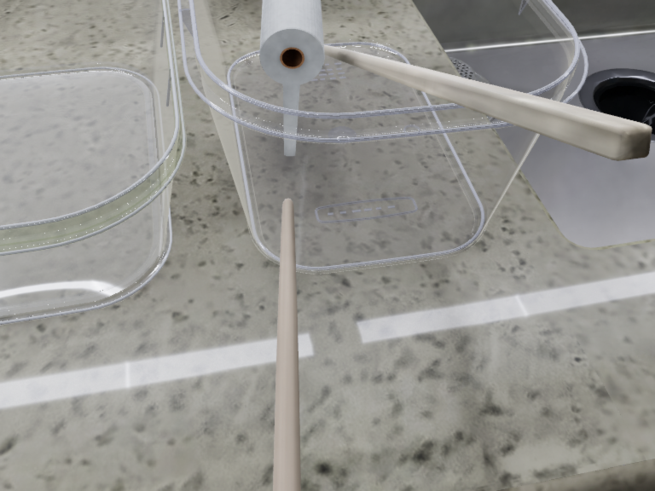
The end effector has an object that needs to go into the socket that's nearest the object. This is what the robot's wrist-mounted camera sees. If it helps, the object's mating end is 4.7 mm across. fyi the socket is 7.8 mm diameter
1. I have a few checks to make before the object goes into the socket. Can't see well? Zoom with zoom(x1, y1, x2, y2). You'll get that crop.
zoom(170, 20, 530, 380)
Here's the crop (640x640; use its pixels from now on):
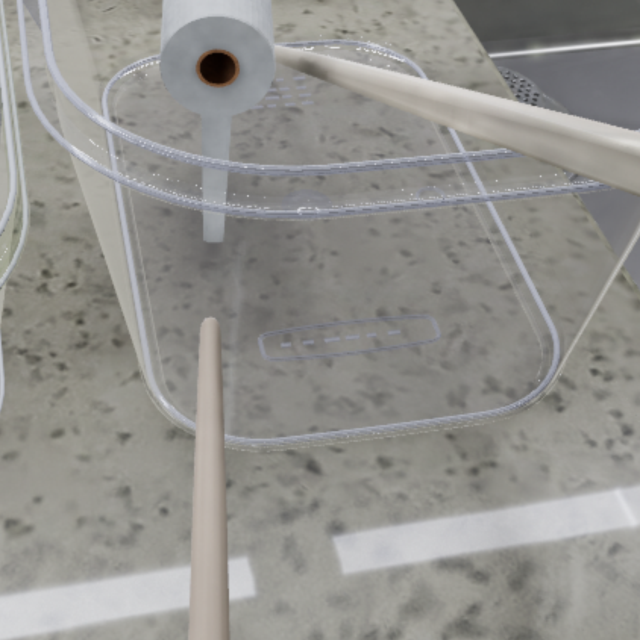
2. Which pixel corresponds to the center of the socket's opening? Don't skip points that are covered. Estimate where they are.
(217, 68)
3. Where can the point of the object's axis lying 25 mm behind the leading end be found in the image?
(210, 427)
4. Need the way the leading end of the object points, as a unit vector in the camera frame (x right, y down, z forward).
[-0.04, -0.72, 0.69]
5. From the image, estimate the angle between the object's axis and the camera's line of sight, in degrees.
42.4°
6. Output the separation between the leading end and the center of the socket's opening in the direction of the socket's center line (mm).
77.4 mm
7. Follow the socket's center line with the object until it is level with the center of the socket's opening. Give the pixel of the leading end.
(210, 77)
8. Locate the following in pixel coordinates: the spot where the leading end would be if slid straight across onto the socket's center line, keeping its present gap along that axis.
(219, 311)
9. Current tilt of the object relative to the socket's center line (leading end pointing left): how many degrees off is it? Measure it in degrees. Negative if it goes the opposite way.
-0.1
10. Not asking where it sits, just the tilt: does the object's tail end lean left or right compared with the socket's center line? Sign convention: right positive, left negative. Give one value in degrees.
-0.1
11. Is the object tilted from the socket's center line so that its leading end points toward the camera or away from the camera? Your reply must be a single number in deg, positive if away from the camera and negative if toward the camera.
+0.8
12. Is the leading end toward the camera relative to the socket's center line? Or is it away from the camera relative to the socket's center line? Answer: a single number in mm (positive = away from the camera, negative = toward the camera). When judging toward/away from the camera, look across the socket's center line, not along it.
+2.2
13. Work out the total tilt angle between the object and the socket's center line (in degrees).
0.8°
